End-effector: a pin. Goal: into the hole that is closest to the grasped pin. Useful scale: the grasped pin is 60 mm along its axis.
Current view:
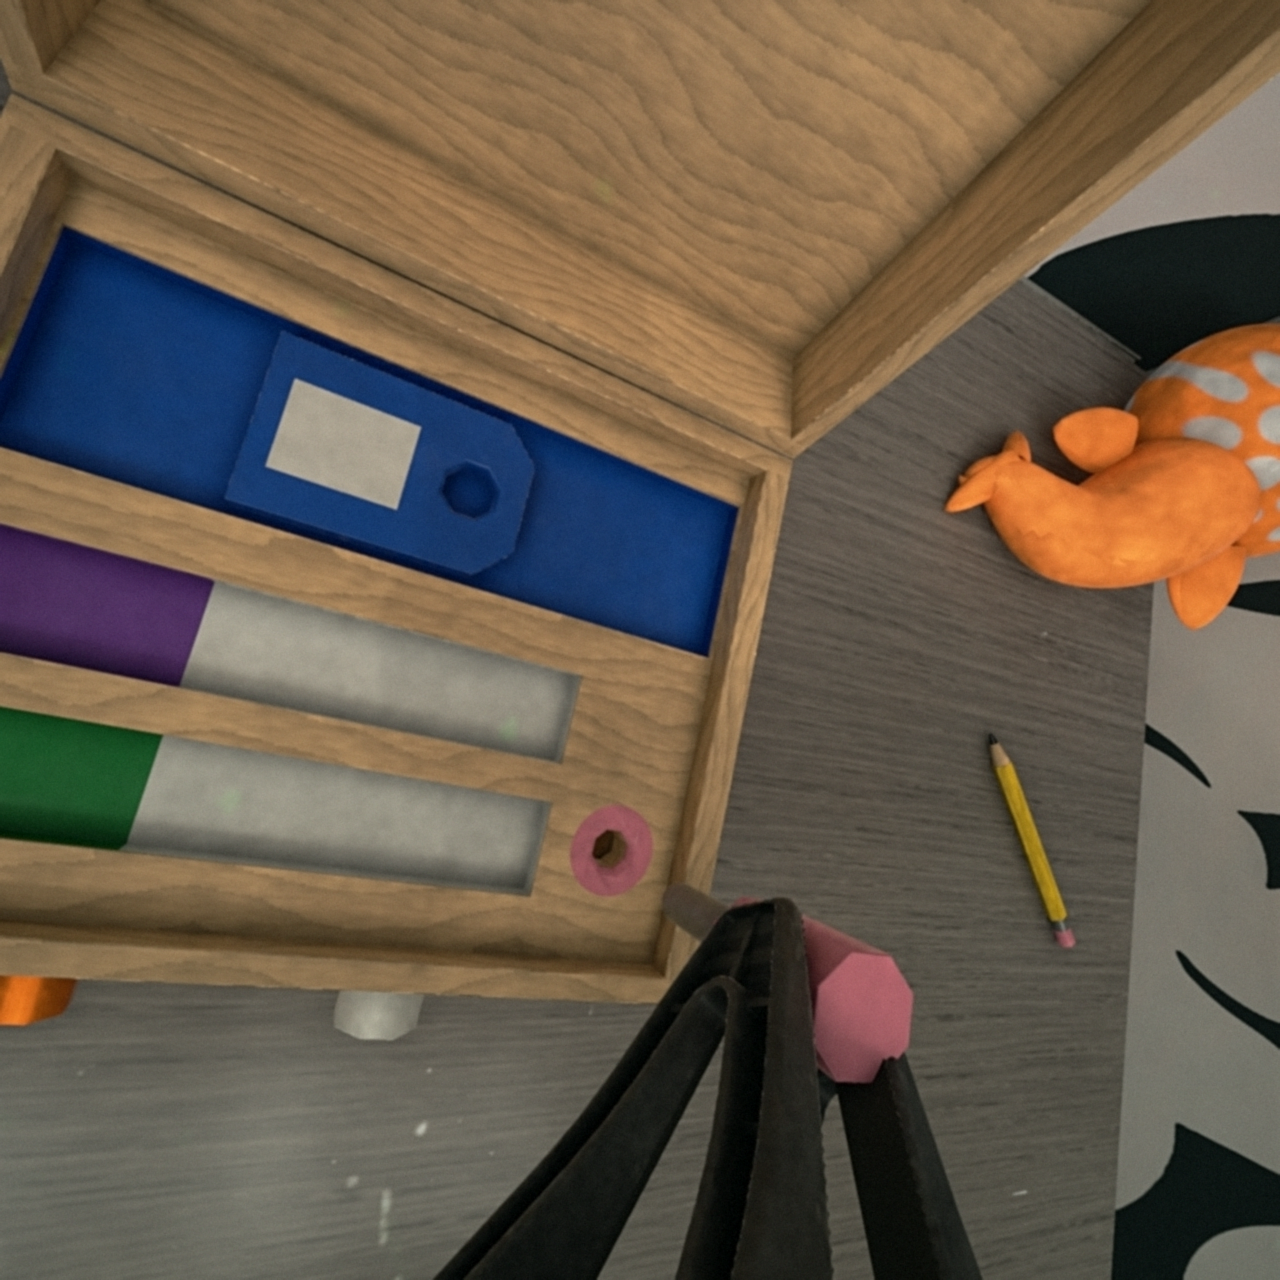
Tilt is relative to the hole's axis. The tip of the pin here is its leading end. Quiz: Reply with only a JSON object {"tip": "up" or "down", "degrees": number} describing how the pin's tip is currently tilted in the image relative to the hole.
{"tip": "down", "degrees": 4.0}

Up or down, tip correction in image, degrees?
Up 4.0°

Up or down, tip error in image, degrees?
Down 4.0°

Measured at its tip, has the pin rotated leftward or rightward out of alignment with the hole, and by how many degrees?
Rightward, 4.0°

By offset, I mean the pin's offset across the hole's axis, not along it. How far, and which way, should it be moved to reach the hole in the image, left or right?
2.8 mm left

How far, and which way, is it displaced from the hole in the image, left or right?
2.8 mm right

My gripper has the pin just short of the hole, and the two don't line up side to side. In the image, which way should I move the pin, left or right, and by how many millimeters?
Left, 2.8 mm

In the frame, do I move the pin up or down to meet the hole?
up

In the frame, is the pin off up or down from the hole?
down

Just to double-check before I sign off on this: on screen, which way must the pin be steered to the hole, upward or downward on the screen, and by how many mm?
Upward, 4.0 mm
